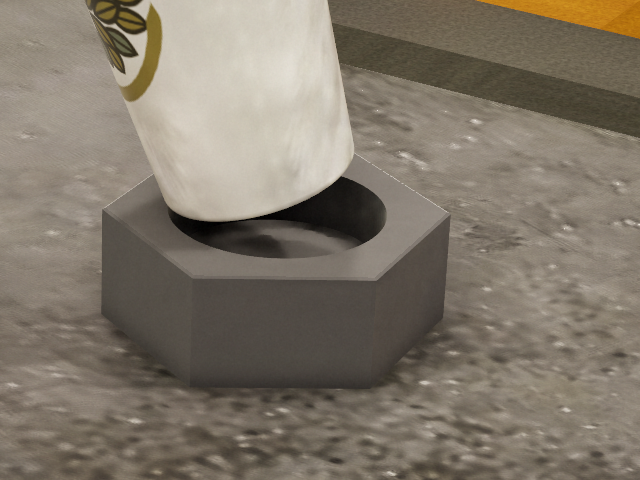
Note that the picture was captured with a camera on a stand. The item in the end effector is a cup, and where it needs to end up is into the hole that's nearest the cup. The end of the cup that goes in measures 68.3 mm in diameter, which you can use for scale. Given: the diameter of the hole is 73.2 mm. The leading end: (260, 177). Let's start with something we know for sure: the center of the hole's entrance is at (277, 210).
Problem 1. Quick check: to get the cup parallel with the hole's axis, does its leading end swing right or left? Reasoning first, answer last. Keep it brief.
Leading end at (260, 177)
50 mm back along its center line: (221, 41)
If it were straight, that would be at (266, 36)
The difference has a component of 44.7 px left
At about 3.09 px/mm, that's 44.7 / 3.09 = 14.5 mm
Its upper end leans asin(14.5 / 50) = 17° that way, so its leading end points right
Answer: Left
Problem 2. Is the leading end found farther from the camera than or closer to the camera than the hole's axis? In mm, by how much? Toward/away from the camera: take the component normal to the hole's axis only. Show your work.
Leading end at (260, 177), hole at (277, 210)
Gap along the axis ≈ 10.6 mm
Pushed straight in, it lands at (259, 205)
Its miss has a component of 3.3 px farther from the camera
Scale that way ≈ 1.27 px/mm
Offset = 3.3 / 1.27 = 2.6 mm
Answer: Farther, 2.6 mm
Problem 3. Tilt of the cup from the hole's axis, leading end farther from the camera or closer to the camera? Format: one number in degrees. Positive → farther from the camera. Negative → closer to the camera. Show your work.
If it were straight, the cup would be seen about 66° from end-on
It's seen about 66° from end-on
Its upper end leans 66 - 66 = 0°
Answer: 0
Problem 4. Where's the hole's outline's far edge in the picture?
(278, 165)
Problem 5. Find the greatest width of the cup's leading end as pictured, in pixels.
194 px
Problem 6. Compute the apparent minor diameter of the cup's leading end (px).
78 px
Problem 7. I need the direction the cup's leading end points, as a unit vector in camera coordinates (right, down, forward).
[0.25, 0.87, 0.43]
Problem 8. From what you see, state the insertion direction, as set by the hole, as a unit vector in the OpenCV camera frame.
[-0.04, 0.90, 0.43]
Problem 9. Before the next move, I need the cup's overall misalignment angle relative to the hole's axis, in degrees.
17 deg
